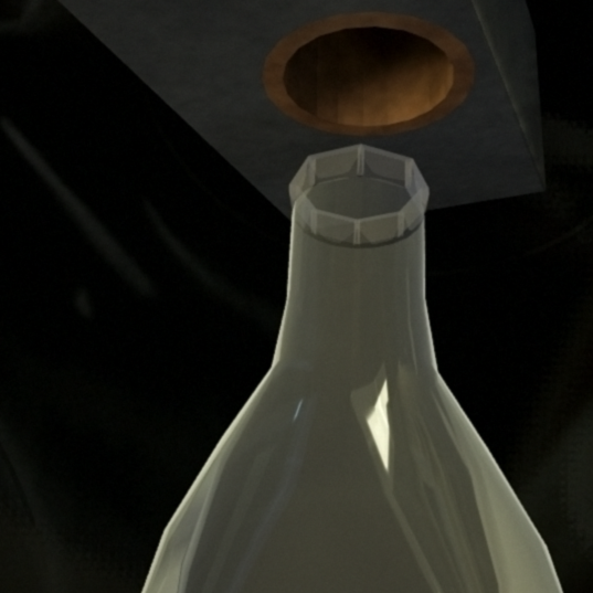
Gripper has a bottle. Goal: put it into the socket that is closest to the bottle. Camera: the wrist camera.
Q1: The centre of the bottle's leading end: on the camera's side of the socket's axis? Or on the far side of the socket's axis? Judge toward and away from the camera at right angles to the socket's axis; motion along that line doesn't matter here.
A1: Far side

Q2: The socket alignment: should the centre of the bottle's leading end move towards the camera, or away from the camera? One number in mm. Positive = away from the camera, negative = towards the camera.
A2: -9.7

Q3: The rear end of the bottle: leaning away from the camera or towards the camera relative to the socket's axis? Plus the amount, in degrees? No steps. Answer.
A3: Towards, 7°

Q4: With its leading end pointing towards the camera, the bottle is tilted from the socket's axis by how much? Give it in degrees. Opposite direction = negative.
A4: -7

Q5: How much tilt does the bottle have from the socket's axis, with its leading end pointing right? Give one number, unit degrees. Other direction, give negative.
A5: 1
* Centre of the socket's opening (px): [368, 81]
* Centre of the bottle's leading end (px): [358, 186]
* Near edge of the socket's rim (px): [368, 26]
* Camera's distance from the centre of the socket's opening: 16.5 cm
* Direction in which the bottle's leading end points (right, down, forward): [0.04, -0.91, 0.42]
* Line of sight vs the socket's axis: 56°
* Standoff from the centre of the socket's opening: 16.0 mm
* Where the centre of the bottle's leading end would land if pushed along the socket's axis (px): [359, 110]
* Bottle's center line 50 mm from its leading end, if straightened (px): [358, 455]
